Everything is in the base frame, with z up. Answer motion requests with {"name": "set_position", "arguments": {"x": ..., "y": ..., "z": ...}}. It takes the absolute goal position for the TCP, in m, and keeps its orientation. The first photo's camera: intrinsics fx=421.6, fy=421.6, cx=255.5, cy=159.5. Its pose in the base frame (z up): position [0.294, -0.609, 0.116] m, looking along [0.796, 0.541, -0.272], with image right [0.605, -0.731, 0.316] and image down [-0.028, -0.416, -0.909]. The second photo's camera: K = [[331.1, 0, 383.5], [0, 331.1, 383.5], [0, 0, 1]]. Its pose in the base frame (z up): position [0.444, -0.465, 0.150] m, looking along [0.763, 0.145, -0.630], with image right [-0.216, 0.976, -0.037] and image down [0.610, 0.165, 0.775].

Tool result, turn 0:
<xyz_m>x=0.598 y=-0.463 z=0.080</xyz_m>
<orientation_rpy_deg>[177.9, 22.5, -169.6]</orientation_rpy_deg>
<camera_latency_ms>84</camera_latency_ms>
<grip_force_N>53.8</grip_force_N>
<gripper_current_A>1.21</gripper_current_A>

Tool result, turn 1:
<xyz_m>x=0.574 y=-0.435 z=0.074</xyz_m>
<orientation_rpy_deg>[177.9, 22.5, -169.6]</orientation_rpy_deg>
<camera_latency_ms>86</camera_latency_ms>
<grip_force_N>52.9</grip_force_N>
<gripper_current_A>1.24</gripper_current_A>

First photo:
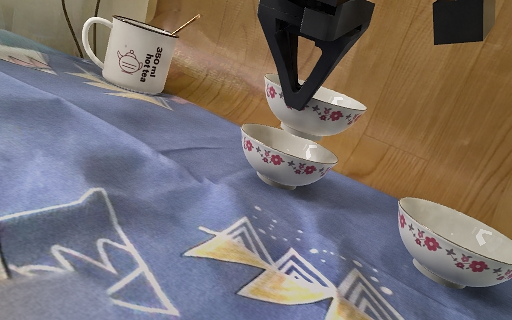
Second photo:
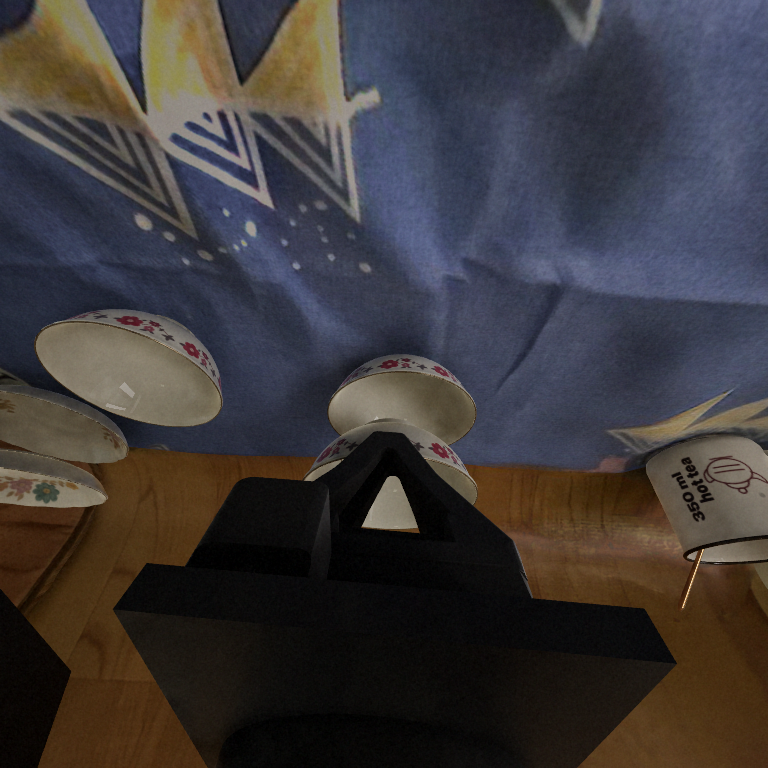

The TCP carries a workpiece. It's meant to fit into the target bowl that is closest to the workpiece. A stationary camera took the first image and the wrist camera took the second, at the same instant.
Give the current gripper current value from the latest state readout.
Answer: 1.24 A
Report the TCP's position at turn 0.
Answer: x=0.598 y=-0.463 z=0.080
